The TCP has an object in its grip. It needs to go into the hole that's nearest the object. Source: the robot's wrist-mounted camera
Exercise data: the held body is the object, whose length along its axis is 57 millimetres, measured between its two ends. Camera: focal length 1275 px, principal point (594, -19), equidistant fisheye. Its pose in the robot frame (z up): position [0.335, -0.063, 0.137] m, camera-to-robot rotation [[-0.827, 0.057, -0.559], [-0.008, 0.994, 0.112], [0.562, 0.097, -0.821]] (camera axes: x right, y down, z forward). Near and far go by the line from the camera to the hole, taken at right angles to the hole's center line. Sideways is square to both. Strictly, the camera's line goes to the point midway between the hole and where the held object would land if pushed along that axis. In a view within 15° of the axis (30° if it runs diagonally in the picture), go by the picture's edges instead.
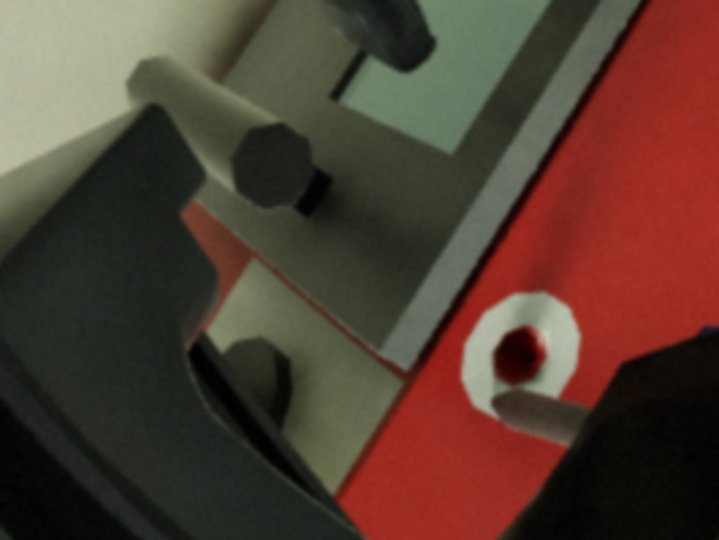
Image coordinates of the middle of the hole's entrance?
(522, 356)

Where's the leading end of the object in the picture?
(495, 402)

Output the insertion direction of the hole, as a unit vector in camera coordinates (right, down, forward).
[-0.56, -0.10, 0.82]

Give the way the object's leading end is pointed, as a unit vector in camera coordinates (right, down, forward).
[-0.63, 0.09, 0.78]

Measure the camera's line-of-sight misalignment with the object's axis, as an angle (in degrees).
36.2°

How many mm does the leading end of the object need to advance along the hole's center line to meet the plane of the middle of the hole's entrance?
1 mm

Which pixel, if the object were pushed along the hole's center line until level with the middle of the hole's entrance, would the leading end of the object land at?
(492, 399)

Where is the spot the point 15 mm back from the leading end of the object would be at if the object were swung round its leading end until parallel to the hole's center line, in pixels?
(550, 441)

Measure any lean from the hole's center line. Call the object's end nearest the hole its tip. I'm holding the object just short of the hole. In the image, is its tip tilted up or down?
Down

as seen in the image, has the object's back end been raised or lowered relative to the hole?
it's been raised.

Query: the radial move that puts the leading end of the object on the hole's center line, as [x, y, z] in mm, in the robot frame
[-5.2, -5.8, 0.0]

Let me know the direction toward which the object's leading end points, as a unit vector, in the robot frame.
[0.09, 0.18, -0.98]
